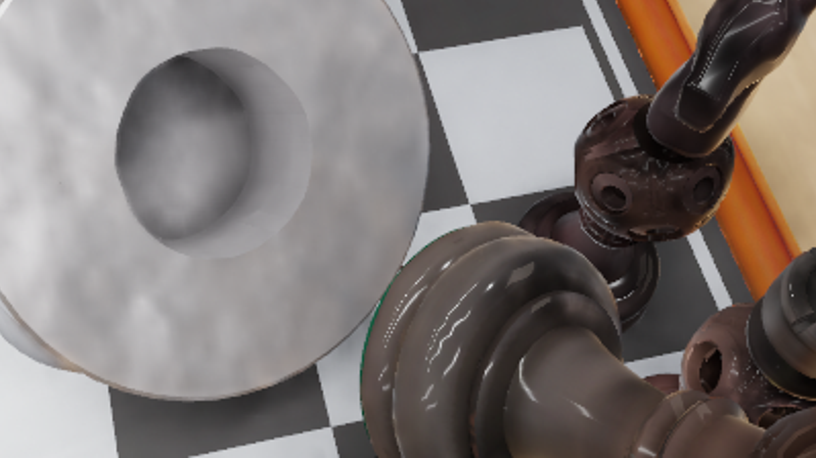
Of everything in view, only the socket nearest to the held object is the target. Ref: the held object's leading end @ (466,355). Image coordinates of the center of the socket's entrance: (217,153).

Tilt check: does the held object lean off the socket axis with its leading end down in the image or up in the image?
Up
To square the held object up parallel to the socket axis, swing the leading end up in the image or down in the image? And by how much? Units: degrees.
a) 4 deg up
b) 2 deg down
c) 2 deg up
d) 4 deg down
d
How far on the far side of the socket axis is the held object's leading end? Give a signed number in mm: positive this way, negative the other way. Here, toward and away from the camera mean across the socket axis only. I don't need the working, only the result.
10
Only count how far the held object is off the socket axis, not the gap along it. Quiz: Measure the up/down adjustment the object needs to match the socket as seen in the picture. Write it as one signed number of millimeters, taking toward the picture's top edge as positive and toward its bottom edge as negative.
+16 mm
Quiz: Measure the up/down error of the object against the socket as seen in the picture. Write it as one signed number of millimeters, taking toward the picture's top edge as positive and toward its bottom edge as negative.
-16 mm
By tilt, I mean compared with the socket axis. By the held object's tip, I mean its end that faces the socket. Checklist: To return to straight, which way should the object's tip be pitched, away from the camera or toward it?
The tip should be pitched 10° away from the camera.
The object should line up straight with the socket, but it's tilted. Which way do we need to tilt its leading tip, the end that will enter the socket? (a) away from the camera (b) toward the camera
a
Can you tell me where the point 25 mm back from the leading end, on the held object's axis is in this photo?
(665,446)
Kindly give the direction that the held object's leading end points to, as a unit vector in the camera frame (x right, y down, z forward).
[-0.55, -0.16, 0.82]
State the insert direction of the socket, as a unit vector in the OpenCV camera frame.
[-0.43, -0.05, 0.90]
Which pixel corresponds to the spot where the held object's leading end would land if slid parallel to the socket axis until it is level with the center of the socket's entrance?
(252,276)
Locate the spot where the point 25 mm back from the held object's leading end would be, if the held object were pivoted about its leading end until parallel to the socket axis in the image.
(636,419)
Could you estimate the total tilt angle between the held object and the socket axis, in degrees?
11 deg
